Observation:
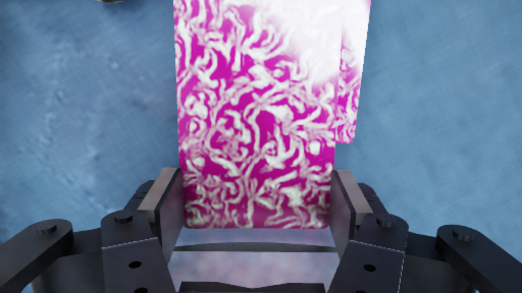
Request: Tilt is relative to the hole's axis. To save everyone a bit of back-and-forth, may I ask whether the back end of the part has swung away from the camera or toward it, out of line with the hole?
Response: Away
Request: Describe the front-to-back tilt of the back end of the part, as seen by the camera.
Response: Leaning away from the camera
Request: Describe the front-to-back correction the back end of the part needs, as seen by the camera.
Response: Leaning toward the camera
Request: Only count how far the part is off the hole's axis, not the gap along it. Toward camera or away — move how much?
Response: 4.4 mm toward the camera.
